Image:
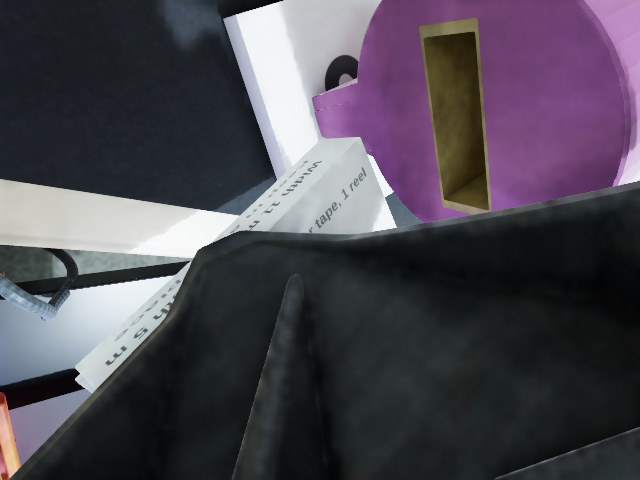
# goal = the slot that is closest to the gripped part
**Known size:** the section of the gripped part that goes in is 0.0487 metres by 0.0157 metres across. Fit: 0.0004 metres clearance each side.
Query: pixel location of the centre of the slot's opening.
(457, 128)

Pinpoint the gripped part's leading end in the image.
(368, 202)

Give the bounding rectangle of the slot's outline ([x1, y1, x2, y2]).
[422, 30, 488, 210]

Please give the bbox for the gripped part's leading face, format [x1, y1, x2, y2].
[321, 134, 410, 260]

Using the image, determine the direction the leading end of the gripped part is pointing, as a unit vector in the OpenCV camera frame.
[0.57, -0.66, 0.49]

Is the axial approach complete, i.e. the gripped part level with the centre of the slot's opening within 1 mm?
no

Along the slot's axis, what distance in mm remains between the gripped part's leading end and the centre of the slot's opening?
20.2 mm

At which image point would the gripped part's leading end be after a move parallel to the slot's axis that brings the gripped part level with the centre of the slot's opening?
(411, 176)

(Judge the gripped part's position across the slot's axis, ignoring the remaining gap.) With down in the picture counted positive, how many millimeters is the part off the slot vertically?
5.2 mm

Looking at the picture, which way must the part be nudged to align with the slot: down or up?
Up

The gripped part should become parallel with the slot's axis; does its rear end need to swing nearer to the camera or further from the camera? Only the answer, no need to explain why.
further

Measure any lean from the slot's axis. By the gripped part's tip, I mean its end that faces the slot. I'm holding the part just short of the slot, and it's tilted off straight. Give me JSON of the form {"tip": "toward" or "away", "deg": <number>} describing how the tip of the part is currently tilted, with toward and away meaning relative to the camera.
{"tip": "away", "deg": 7}

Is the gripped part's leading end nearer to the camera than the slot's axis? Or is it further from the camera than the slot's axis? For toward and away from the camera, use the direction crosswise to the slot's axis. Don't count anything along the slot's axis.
further

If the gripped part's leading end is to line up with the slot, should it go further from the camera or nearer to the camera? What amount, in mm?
nearer, 27.4 mm

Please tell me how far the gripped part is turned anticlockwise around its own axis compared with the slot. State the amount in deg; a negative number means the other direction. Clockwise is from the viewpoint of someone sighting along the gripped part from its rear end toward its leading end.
2
